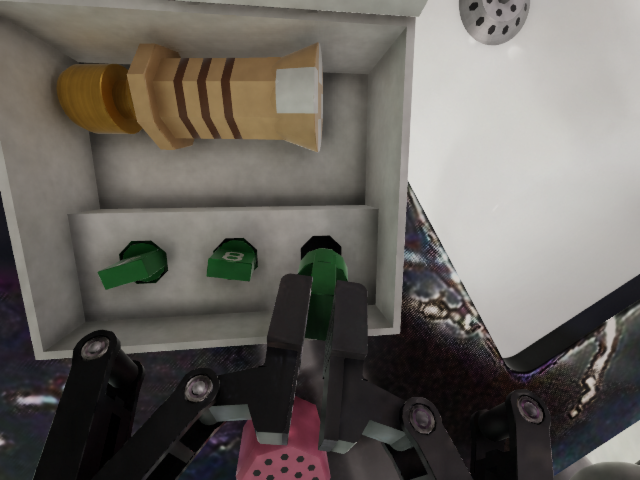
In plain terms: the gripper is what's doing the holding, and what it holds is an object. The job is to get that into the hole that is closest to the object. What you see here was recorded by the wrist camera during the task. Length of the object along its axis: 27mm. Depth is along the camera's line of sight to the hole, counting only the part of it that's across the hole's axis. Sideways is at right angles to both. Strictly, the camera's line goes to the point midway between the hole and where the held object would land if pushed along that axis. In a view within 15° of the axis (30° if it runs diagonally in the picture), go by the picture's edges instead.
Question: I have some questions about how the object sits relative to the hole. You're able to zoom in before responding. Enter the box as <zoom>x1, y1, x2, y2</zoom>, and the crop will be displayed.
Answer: <zoom>240, 180, 400, 340</zoom>
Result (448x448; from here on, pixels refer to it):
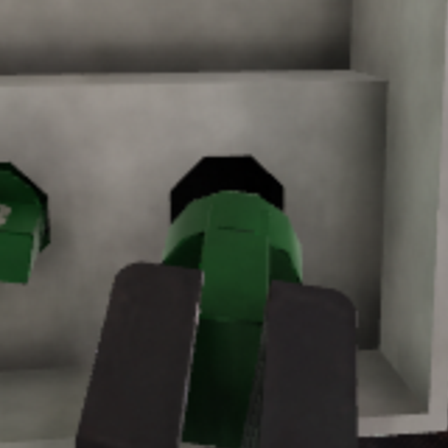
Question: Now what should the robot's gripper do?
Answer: Tilt the object's tail end 16° right and 8° closer to the camera, pivoting on its leading end. Shift the object 1.1 mm right and 3.7 mm farther from the camera. Then guide it straight in.
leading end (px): x=233, y=241
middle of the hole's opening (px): x=227, y=213
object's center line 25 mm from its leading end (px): x=220, y=373
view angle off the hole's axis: 16°
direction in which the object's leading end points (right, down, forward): [0.06, -0.43, 0.90]
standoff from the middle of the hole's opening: 25.3 mm
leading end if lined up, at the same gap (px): x=254, y=262
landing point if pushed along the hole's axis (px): x=210, y=196
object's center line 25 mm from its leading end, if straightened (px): x=270, y=314
